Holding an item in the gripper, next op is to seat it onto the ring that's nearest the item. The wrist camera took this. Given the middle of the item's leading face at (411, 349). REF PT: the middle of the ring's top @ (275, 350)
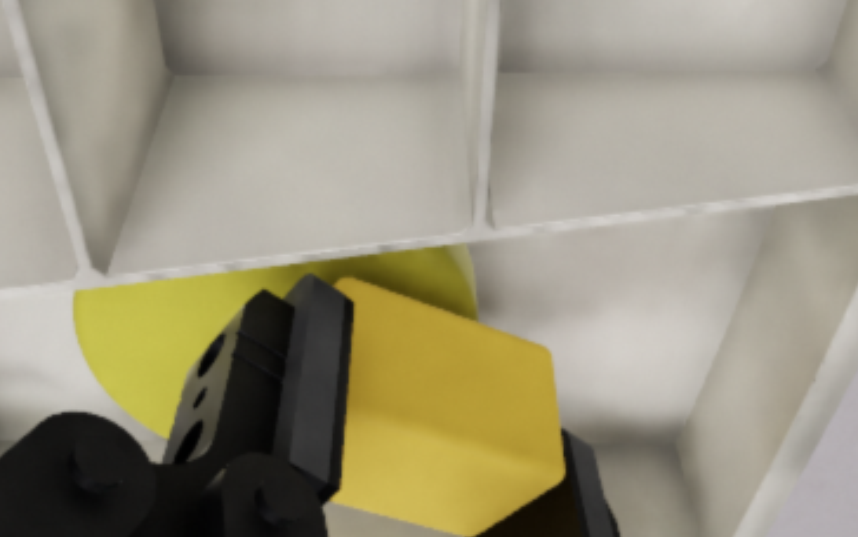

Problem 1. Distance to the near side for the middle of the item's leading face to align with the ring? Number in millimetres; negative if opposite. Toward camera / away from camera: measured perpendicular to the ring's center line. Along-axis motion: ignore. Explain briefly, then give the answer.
Leading end at (411, 349), ring at (275, 350)
Gap along the axis ≈ 6.0 mm
Pushed straight on, it lands at (411, 321)
Its miss has a component of 37.7 px to the near side
Scale that way ≈ 4.49 px/mm
Offset = 37.7 / 4.49 = 8.4 mm
So: -8.4
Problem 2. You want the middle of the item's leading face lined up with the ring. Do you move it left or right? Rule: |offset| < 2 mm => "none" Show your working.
Leading end at (411, 349), ring at (275, 350)
Gap along the axis ≈ 6.0 mm
Pushed straight on, it lands at (411, 321)
Its miss has a component of 133.8 px right
Scale that way ≈ 6.33 px/mm
Offset = 133.8 / 6.33 = 21.1 mm
So: left
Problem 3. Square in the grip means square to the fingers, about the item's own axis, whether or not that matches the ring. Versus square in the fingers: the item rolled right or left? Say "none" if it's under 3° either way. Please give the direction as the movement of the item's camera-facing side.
left
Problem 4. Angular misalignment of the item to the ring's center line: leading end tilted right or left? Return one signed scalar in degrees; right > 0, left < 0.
-1
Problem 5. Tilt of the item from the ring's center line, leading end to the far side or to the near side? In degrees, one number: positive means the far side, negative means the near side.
-10
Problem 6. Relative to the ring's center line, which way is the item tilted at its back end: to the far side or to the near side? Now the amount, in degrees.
far side, 10°
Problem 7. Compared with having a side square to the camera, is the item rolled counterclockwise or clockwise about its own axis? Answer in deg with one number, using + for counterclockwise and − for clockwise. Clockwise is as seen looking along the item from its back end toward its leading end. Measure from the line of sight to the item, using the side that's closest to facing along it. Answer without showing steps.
-31
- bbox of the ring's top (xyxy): [73, 188, 474, 473]
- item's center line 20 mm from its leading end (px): (411, 468)
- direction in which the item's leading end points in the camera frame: [0.03, -0.79, 0.62]
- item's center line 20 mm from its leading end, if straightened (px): (412, 454)
